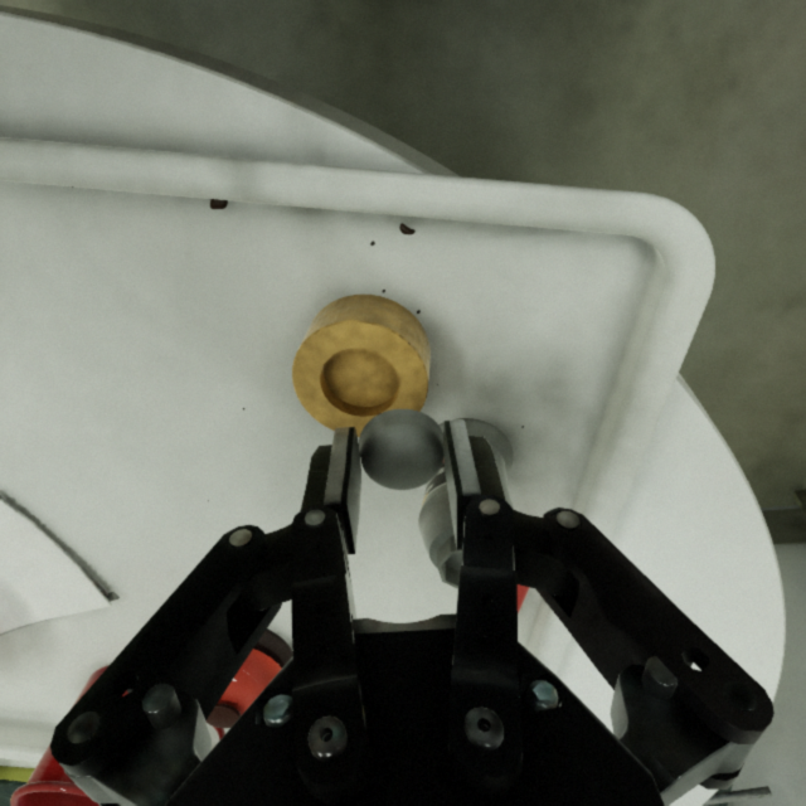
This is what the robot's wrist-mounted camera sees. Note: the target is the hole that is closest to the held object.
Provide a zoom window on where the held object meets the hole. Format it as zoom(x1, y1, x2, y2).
zoom(240, 240, 550, 550)
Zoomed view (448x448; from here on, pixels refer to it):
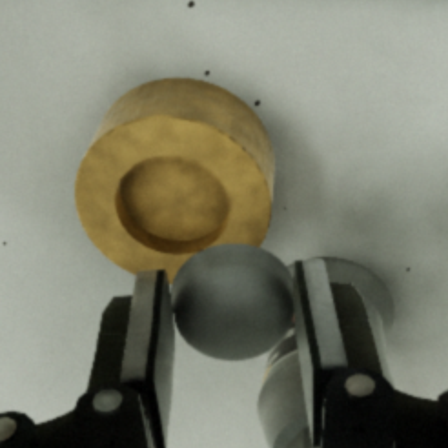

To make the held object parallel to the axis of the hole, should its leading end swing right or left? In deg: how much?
Right, 6°

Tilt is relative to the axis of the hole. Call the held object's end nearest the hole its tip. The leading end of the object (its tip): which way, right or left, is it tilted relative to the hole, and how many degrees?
Left, 6°

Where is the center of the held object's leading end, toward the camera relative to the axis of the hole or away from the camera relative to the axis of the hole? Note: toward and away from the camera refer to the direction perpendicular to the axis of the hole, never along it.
Away

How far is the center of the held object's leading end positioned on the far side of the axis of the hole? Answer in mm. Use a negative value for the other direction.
2.5
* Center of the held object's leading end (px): (233, 294)
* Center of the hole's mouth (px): (172, 207)
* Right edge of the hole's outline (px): (228, 218)
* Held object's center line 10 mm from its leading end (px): (234, 321)
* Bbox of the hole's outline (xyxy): [114, 156, 229, 254]
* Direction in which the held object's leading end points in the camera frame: [-0.03, -0.55, 0.84]
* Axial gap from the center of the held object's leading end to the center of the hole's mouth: 29.3 mm
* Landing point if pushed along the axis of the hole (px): (241, 228)
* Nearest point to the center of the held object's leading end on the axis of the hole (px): (155, 271)
